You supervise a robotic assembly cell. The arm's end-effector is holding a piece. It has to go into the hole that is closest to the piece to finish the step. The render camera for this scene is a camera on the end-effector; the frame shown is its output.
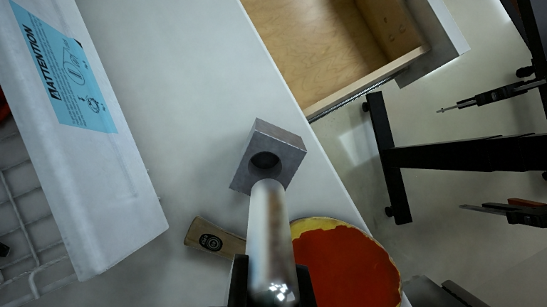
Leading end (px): (267, 192)
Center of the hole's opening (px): (265, 167)
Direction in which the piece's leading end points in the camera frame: [-0.04, -0.41, 0.91]
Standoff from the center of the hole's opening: 19 mm
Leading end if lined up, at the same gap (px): (265, 178)
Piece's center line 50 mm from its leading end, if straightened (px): (269, 239)
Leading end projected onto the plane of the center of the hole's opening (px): (267, 179)
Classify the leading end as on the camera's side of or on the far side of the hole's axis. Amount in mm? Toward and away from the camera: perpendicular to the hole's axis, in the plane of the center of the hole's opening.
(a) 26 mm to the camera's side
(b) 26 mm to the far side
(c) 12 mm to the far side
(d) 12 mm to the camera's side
c
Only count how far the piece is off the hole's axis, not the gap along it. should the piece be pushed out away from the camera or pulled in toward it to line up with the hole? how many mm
pulled in toward the camera, 12 mm
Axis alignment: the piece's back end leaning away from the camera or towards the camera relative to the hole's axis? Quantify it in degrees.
Away, 1°
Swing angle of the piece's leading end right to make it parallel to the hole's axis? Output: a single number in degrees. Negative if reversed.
0
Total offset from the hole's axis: 12 mm
